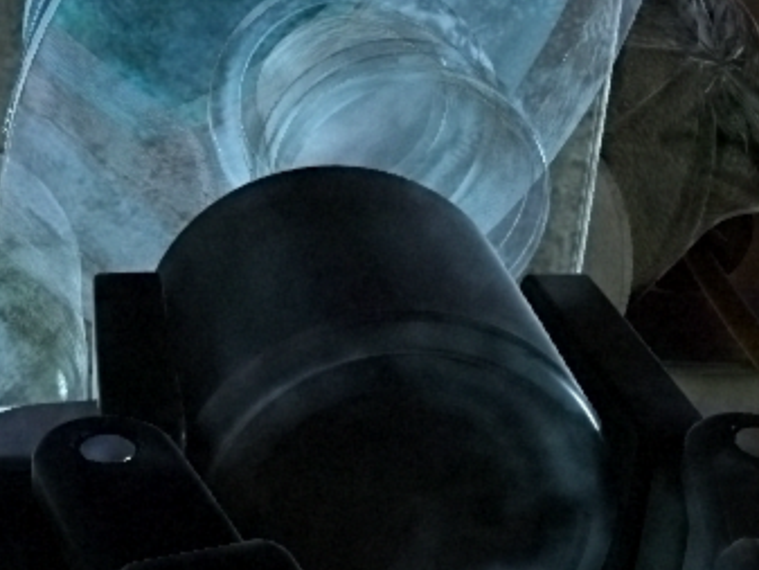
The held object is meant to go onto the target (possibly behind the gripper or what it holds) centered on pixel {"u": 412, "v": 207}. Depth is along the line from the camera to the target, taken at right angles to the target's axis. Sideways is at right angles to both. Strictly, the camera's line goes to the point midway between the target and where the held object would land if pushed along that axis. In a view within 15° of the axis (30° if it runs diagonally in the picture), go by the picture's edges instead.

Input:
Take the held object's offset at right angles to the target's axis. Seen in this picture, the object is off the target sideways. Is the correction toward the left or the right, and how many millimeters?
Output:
Toward the right, 16 mm
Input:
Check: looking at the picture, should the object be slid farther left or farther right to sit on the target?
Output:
Farther right
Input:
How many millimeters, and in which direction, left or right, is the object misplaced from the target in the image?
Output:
16 mm, left
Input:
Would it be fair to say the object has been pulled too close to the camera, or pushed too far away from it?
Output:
pushed
